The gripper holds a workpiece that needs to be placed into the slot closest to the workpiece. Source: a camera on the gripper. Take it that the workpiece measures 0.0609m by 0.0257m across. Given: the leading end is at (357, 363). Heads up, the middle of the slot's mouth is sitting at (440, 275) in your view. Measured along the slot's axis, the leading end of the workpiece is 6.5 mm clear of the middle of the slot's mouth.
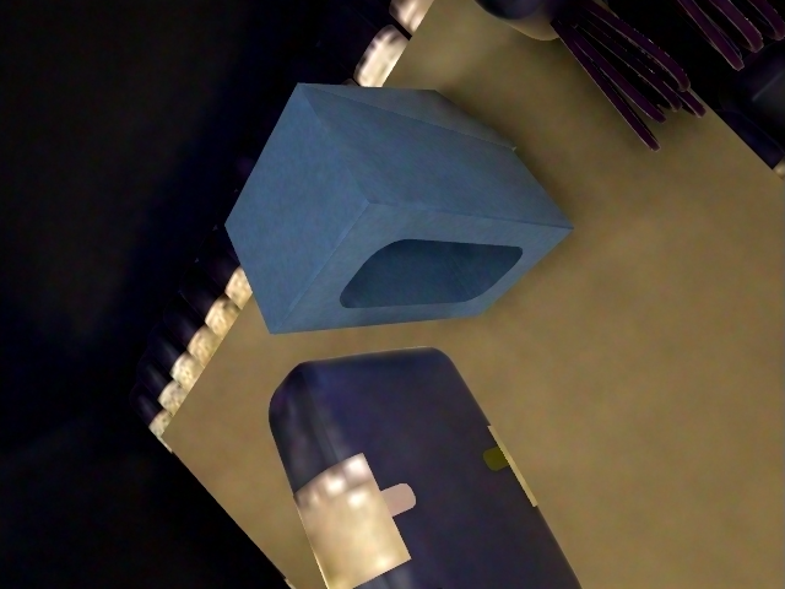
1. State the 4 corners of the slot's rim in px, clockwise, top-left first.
(384, 237), (533, 247), (476, 301), (327, 310)
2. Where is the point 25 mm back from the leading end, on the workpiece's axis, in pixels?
(394, 441)
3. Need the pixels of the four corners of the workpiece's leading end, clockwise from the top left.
(298, 354), (430, 340), (400, 369), (270, 389)
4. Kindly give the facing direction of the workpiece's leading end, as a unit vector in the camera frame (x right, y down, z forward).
[-0.44, -0.79, 0.44]
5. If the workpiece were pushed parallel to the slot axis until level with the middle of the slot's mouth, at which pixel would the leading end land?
(348, 344)
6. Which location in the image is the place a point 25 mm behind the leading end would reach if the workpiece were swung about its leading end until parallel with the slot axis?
(395, 441)
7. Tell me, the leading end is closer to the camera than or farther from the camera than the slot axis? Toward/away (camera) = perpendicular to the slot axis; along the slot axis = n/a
farther
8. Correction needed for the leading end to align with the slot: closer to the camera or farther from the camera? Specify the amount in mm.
11 mm closer
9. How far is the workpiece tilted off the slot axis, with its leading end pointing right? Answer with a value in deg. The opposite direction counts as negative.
0
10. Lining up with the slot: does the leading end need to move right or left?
right
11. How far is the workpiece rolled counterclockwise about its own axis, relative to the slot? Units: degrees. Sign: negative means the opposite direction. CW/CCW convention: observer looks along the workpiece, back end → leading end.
-1
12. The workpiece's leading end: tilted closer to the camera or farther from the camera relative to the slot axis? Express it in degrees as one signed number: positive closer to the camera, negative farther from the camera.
-1
